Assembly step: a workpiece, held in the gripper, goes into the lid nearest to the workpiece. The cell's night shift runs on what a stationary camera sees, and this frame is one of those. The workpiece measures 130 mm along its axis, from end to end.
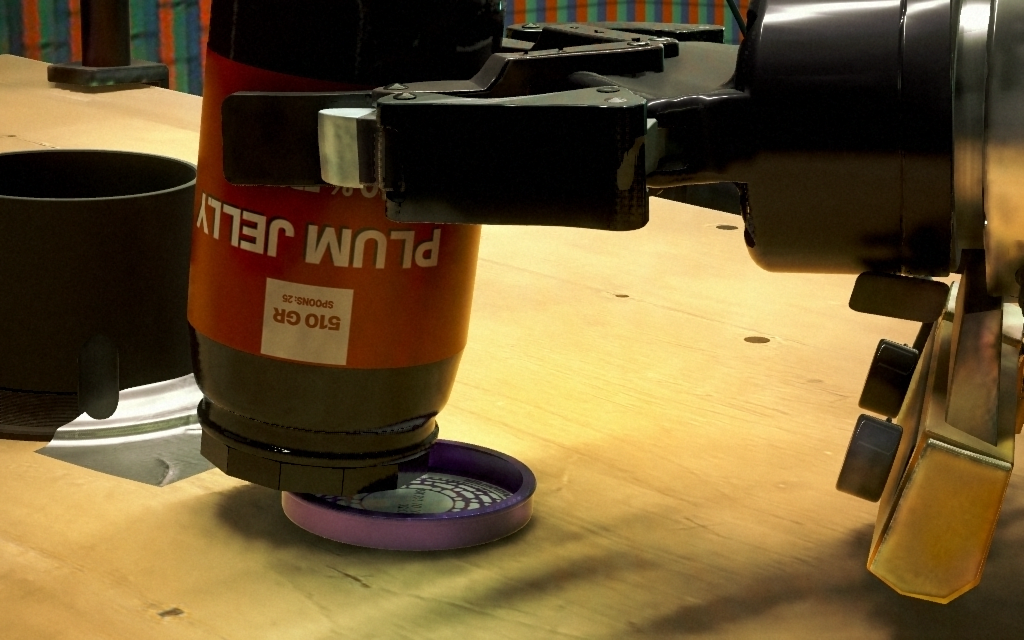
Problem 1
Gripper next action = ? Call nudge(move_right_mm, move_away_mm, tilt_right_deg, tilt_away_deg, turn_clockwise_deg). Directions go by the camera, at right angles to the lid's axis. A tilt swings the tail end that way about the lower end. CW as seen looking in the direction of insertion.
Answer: nudge(24.2, 0.3, -5, 1, 0)
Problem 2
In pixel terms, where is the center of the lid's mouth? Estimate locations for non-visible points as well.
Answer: [408, 476]
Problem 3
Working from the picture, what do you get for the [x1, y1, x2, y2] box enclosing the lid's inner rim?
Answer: [293, 441, 523, 515]
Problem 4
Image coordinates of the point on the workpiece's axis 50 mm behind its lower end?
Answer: [333, 269]
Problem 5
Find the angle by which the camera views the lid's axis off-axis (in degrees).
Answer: 71°
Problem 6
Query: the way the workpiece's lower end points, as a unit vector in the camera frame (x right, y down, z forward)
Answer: [-0.12, 0.96, 0.27]
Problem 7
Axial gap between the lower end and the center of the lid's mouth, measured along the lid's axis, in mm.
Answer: 5.6 mm
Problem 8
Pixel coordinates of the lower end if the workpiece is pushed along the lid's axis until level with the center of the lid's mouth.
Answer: [315, 475]
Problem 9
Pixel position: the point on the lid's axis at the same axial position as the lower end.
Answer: [408, 455]
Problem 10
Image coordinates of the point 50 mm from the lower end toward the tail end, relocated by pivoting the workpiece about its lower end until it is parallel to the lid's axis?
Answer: [317, 267]
